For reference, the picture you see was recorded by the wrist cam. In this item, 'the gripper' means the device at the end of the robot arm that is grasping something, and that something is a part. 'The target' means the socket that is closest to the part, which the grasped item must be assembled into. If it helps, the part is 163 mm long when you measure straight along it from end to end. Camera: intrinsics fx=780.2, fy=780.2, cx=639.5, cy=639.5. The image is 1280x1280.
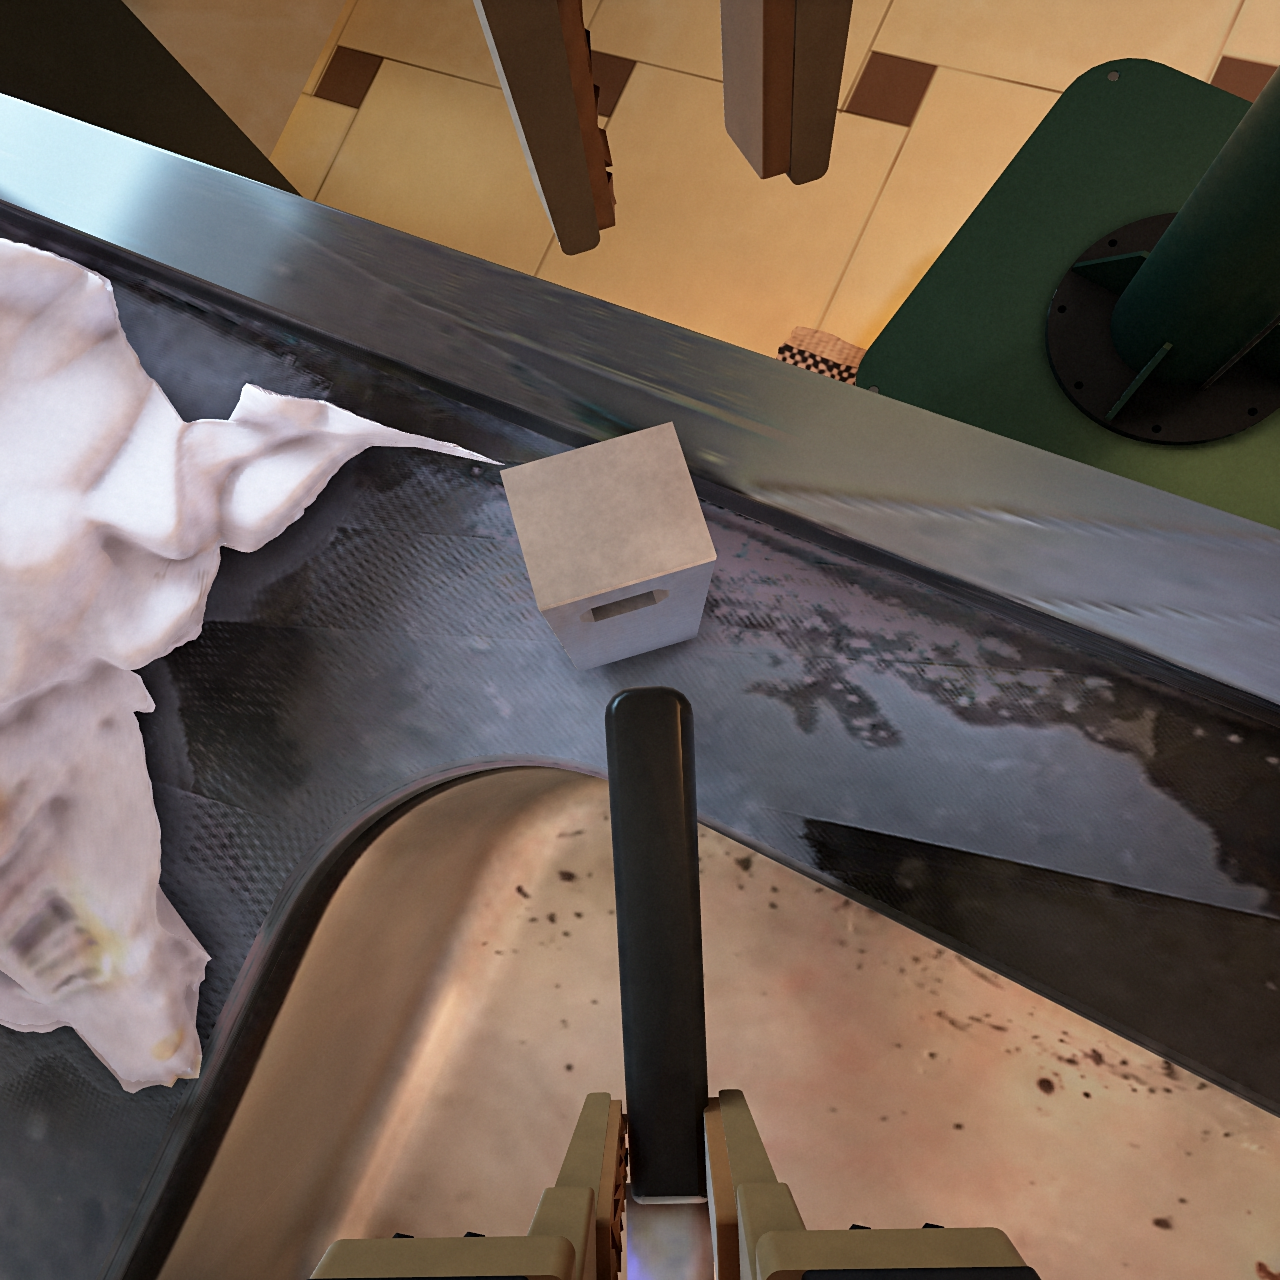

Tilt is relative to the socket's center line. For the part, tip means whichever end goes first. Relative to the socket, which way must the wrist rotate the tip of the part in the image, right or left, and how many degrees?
Left, 13.9 degrees
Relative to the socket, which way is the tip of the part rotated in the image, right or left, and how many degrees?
Right, 13.9 degrees
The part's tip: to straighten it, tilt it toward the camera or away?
Toward, by 4.1°.
